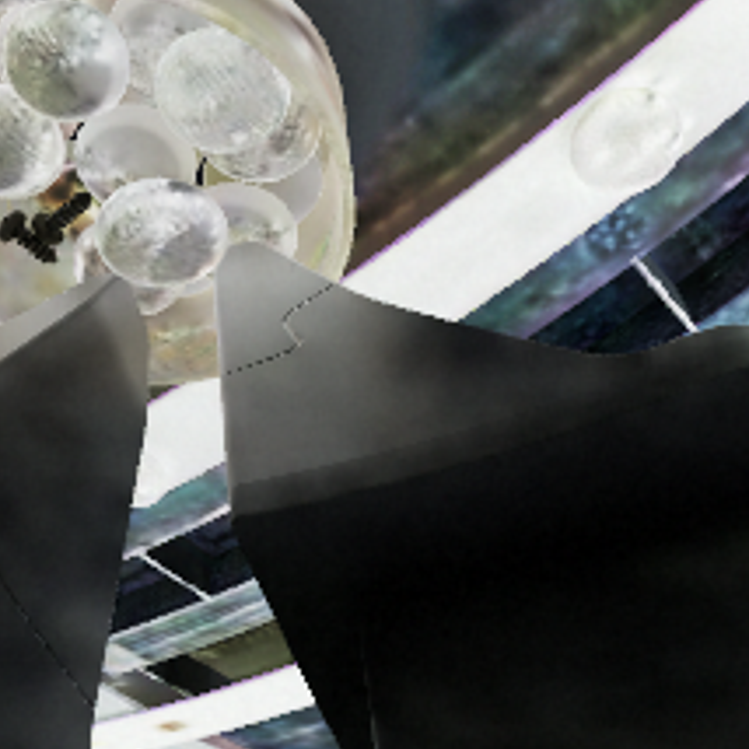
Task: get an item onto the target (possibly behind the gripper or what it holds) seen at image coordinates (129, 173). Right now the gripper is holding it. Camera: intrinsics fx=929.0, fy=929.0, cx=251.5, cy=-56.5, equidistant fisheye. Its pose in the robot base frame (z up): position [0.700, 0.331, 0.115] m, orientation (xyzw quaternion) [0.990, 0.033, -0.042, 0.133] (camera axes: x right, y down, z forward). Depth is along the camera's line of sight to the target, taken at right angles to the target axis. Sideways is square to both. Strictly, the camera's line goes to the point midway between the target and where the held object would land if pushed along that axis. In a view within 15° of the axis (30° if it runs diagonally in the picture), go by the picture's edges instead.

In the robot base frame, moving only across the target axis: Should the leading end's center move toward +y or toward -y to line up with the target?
+y
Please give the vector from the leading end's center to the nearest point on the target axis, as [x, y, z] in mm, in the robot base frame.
[-5.2, 3.1, 0.0]
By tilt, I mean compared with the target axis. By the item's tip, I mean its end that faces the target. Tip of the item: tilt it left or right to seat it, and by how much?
Right by 11.1°
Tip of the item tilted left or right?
Left
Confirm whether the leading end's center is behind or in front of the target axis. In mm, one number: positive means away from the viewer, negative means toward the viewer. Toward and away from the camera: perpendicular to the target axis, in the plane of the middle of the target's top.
1
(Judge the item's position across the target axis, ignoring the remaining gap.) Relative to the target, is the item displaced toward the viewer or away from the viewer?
Away from the viewer
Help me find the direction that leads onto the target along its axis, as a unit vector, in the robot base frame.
[0.00, 0.00, -1.00]
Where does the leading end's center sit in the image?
[161, 229]
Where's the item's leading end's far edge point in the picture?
[141, 276]
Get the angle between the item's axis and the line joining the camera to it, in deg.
39.4°
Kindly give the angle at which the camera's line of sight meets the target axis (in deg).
32.0°
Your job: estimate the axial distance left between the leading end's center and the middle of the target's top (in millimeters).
7 mm
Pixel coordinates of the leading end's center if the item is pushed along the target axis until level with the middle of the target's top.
[170, 200]
